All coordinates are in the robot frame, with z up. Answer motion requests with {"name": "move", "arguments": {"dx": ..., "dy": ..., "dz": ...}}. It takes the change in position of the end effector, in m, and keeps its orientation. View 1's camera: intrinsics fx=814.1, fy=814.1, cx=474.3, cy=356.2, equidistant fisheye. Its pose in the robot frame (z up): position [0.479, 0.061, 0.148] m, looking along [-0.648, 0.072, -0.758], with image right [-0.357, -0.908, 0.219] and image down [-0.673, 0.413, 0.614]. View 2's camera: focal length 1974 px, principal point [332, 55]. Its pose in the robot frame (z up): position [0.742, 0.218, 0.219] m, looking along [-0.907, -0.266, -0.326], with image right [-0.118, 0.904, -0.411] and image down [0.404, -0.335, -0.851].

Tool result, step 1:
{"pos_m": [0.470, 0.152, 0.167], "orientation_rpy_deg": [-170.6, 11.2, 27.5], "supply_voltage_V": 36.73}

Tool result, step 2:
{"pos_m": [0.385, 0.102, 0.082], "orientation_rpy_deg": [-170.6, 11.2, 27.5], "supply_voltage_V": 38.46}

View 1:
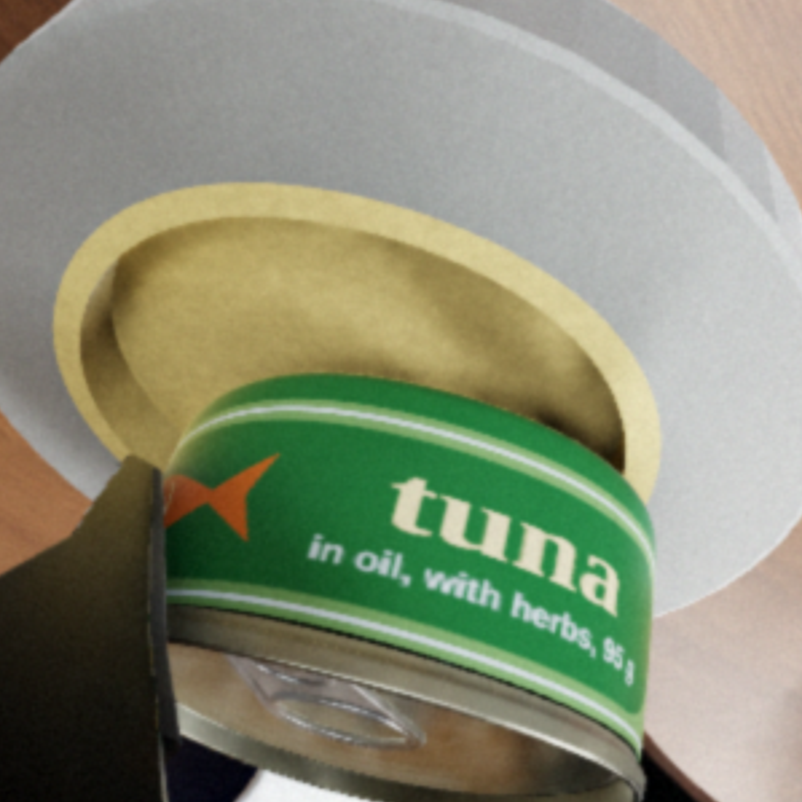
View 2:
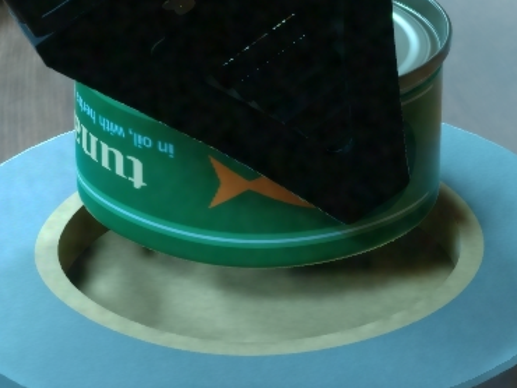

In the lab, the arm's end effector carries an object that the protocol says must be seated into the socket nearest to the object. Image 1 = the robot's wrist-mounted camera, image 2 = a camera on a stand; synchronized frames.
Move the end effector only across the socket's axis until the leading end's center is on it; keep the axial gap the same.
{"name": "move", "arguments": {"dx": 0.019, "dy": 0.003, "dz": -0.001}}
